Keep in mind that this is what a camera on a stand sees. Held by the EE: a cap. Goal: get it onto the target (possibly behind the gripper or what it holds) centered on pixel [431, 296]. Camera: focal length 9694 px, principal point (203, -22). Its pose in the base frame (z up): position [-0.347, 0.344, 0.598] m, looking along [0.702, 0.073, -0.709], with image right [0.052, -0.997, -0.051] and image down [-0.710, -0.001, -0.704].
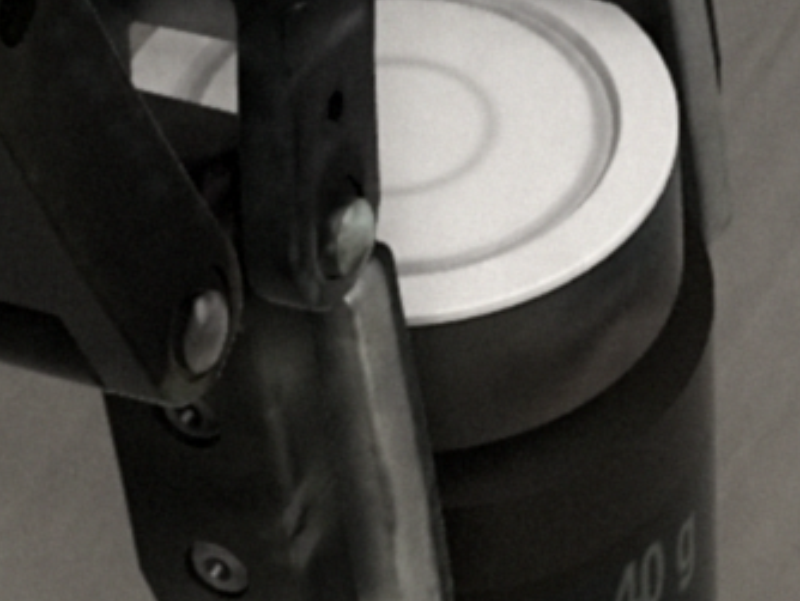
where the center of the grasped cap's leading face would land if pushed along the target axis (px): (400, 290)
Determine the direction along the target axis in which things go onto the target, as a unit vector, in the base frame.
[0.00, 0.00, -1.00]
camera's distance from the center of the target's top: 69.4 cm
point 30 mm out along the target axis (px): (416, 2)
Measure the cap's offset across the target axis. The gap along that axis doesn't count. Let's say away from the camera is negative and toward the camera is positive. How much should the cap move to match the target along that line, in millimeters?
+0.8 mm
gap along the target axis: 3.2 mm
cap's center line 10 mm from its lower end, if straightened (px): (393, 163)
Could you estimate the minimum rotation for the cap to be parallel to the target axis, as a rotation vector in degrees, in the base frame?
[1, -5, 0]
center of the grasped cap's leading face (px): (398, 259)
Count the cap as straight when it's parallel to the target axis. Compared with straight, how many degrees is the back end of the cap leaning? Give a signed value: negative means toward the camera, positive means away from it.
+4.8°
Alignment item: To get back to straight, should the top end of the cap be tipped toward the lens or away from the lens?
The top end should be tipped 4.8° toward the lens.
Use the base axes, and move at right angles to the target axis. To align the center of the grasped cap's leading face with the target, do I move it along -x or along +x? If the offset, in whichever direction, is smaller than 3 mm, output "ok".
ok
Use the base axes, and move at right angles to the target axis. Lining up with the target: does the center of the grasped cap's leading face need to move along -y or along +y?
-y
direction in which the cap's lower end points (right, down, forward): [0.06, 0.76, 0.65]
